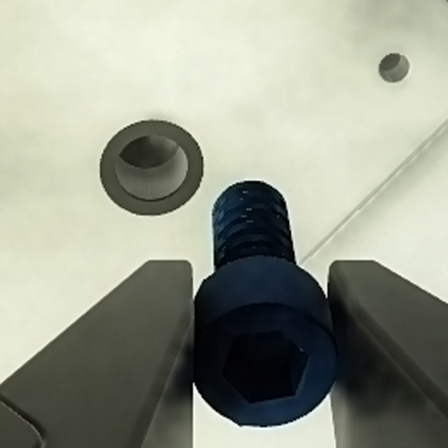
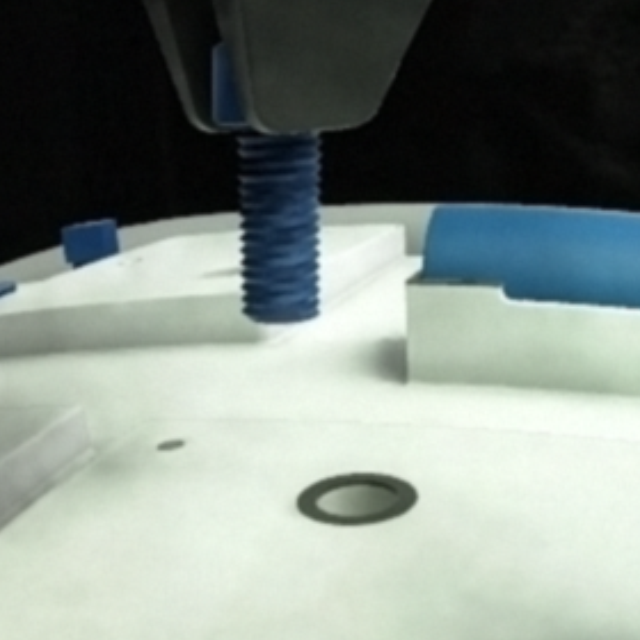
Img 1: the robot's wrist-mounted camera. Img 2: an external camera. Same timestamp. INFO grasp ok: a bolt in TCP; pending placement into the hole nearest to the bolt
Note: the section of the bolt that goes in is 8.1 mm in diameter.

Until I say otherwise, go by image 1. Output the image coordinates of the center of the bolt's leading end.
(249, 211)
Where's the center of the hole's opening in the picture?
(151, 168)
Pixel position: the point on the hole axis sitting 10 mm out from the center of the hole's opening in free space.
(157, 204)
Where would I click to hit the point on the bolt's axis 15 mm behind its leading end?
(256, 284)
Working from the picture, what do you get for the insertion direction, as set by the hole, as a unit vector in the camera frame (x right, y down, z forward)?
[-0.10, -0.30, 0.95]
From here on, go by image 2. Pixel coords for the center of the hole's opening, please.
(357, 497)
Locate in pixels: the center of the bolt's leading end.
(281, 314)
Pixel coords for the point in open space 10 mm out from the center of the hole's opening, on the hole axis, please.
(351, 407)
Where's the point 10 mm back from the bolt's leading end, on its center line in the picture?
(279, 220)
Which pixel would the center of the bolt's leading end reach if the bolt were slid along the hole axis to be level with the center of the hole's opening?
(295, 475)
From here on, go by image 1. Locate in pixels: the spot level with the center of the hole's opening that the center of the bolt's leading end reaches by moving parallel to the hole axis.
(228, 143)
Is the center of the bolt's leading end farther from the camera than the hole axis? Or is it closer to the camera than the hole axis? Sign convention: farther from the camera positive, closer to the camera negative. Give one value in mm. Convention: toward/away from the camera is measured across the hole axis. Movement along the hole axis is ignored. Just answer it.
-0.9
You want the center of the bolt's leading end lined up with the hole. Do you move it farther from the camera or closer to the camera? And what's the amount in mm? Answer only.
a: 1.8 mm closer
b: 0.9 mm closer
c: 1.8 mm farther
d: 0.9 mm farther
d
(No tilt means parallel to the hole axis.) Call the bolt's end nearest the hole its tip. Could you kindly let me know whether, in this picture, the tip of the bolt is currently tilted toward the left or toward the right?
The tip is tilted toward the right.
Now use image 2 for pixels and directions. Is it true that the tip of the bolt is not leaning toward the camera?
Yes
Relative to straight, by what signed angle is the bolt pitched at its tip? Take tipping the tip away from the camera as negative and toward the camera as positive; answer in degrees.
-5°
